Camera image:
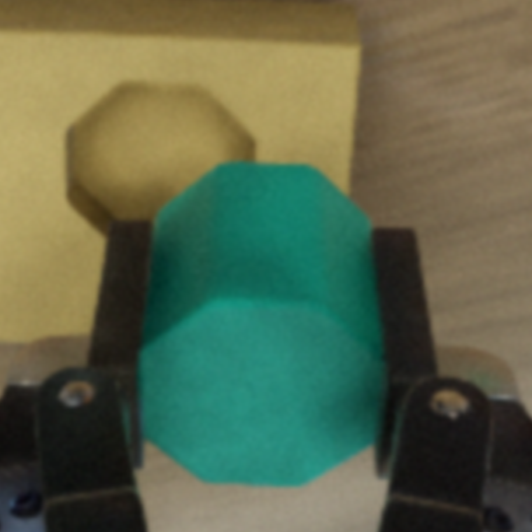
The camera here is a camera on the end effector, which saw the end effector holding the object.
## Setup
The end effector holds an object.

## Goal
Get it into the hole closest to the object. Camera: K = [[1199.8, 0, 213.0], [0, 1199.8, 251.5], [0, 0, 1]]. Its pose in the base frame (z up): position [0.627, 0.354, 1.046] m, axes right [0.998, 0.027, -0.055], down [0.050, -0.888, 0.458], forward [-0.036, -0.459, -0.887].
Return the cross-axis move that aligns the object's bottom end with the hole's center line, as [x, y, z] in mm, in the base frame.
[-21.4, -0.1, 0.0]
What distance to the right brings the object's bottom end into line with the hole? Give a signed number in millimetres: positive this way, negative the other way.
-21.3
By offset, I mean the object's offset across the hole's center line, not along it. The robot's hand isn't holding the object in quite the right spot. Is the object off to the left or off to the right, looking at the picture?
It's off to the right.
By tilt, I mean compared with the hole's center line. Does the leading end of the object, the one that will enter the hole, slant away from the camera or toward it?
toward
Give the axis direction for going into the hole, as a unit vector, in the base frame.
[0.00, 0.00, -1.00]
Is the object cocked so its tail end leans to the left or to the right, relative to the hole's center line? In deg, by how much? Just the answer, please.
Right, 2°
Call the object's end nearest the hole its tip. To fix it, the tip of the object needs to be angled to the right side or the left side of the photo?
It needs to be angled to the right side.
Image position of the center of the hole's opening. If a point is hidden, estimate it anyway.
(159,171)
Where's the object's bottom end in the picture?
(261,251)
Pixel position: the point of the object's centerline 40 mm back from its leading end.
(259,399)
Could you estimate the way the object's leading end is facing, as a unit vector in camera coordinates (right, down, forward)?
[0.04, -0.56, 0.83]
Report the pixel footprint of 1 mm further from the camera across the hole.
4.5
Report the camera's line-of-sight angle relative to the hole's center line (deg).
24°
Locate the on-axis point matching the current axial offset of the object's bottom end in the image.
(141,246)
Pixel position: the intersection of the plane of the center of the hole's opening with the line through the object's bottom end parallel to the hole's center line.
(264,175)
